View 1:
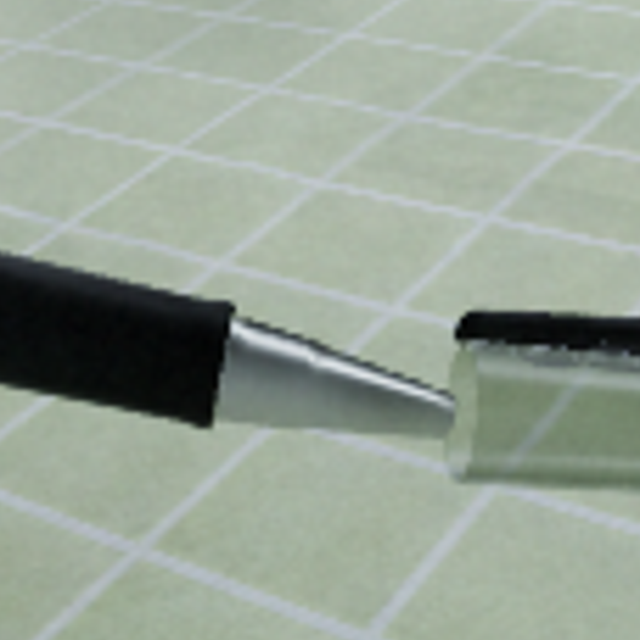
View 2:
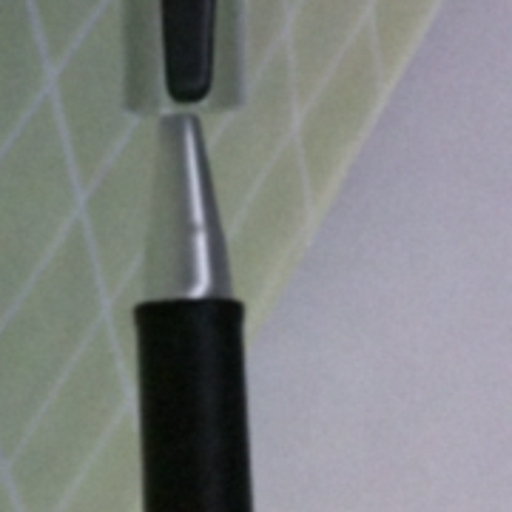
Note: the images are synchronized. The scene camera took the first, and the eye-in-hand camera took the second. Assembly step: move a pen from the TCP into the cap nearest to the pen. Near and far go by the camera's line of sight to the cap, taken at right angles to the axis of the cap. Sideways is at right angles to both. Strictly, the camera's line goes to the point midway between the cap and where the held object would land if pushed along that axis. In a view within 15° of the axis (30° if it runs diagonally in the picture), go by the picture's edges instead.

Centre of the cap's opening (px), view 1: (459, 413)
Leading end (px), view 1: (452, 417)
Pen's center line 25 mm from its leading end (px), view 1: (68, 333)
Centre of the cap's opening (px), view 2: (183, 111)
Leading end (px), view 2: (178, 117)
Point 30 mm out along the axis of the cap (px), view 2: (186, 476)
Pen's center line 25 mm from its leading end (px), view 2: (193, 423)
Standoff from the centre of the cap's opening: 0.5 mm
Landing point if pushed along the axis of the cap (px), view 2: (178, 111)
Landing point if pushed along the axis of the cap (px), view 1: (458, 418)
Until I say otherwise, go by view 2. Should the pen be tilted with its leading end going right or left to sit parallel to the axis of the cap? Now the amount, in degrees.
Right, 2°
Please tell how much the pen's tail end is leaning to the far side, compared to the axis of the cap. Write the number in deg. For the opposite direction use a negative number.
-9
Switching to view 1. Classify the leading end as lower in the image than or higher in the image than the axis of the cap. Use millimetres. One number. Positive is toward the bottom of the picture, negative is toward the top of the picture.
0.3
